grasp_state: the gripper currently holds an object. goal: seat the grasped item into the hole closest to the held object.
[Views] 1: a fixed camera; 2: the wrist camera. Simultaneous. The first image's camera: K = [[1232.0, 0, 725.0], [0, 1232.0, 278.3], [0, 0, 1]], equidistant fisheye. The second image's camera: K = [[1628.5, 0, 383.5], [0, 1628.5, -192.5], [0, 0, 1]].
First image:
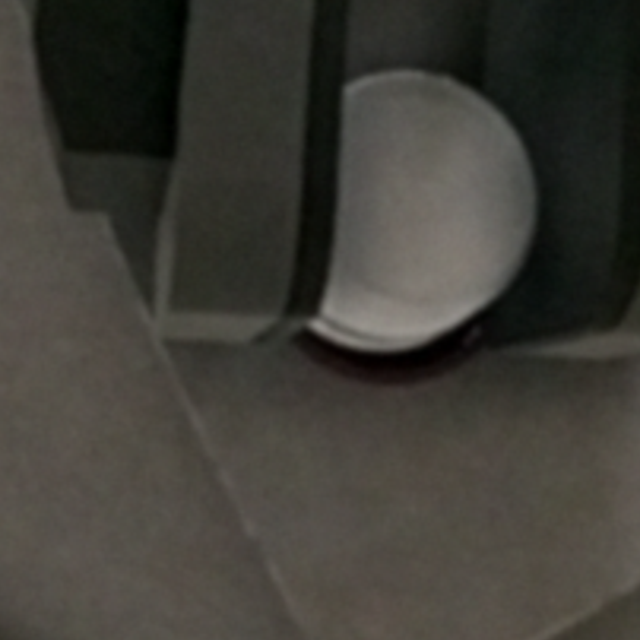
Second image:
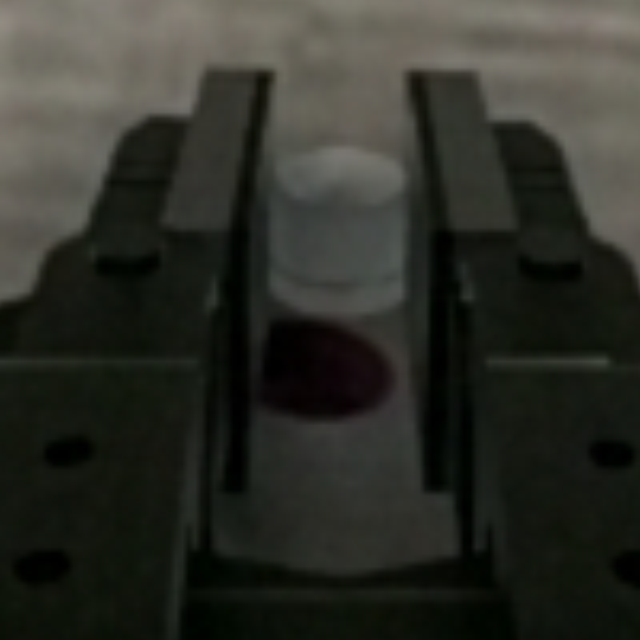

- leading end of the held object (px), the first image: (378, 229)
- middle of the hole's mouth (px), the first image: (389, 258)
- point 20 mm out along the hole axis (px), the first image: (431, 170)
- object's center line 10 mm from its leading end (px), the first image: (421, 187)
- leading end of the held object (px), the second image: (339, 277)
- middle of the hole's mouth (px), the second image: (308, 366)
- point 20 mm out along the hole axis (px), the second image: (338, 181)
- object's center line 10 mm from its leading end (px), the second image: (341, 181)
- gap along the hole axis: 9.7 mm
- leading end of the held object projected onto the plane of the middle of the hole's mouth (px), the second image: (325, 365)
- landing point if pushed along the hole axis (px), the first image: (364, 265)

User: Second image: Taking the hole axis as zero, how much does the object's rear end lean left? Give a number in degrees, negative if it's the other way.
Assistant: 7.2

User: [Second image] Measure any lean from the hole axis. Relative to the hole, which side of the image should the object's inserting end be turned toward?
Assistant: Left

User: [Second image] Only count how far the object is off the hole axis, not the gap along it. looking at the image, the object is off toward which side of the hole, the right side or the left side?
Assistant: the right side

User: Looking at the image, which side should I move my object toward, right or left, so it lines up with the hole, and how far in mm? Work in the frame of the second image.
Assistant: Left, 1.6 mm

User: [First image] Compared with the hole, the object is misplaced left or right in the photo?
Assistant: Left
